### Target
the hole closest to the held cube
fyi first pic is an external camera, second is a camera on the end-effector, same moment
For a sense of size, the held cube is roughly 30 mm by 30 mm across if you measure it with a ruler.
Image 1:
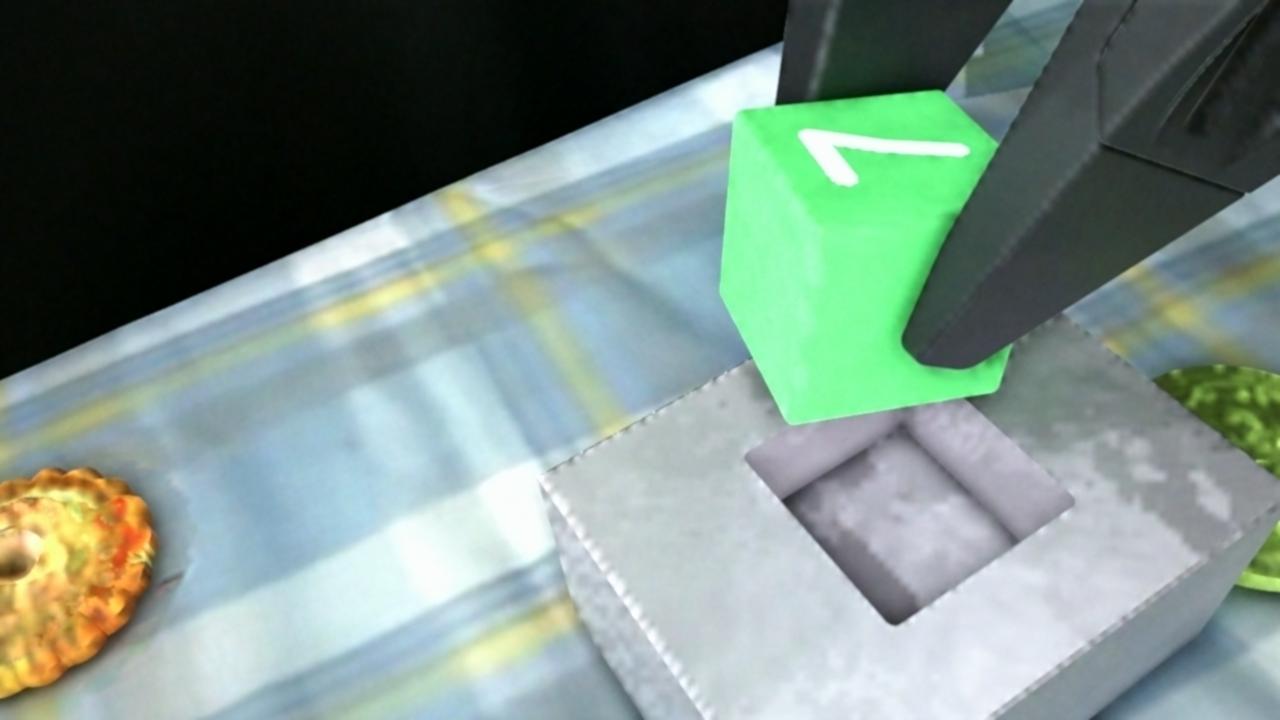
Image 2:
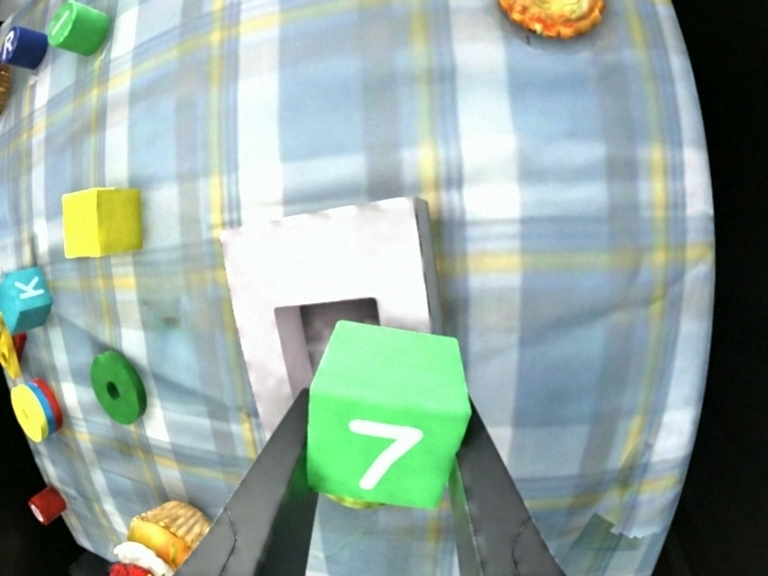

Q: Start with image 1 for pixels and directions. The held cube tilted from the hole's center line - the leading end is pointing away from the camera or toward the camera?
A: Toward
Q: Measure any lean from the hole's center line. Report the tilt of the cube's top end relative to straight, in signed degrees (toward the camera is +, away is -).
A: -11.3°
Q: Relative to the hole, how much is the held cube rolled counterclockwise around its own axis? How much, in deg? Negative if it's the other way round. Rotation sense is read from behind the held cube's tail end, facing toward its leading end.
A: -17.8
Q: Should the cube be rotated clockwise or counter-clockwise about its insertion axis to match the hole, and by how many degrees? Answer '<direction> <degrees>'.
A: counter-clockwise 17.8
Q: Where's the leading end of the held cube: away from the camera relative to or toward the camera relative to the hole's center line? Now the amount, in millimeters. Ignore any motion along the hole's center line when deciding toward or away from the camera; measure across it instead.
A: Away, 16 mm
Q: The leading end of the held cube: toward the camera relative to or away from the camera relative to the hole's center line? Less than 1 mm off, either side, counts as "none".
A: Away
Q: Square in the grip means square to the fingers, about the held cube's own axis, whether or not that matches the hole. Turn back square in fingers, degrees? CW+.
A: -10.3°
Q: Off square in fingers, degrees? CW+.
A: +10.3°
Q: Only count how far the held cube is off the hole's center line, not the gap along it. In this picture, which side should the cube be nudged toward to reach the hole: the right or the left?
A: It should be nudged toward the right.
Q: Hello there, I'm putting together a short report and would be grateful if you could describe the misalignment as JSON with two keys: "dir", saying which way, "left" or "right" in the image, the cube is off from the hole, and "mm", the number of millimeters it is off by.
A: {"dir": "left", "mm": 10}
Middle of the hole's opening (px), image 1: (904, 478)
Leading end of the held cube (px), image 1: (850, 341)
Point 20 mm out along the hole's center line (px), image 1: (922, 385)
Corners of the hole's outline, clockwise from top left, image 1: (740, 455), (914, 353), (1079, 502), (892, 629)
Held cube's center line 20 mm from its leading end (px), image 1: (873, 219)
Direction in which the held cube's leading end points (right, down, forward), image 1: [-0.02, 0.77, 0.64]
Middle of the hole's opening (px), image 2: (331, 355)
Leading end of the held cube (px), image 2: (389, 378)
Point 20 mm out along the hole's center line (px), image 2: (306, 382)
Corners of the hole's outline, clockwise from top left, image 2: (273, 307), (376, 296), (392, 401), (294, 404)
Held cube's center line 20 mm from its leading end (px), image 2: (383, 427)
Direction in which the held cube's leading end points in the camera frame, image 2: [0.07, -0.34, 0.94]
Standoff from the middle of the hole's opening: 8 mm
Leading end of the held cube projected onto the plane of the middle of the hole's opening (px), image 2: (394, 367)
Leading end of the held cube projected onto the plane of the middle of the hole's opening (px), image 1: (847, 378)
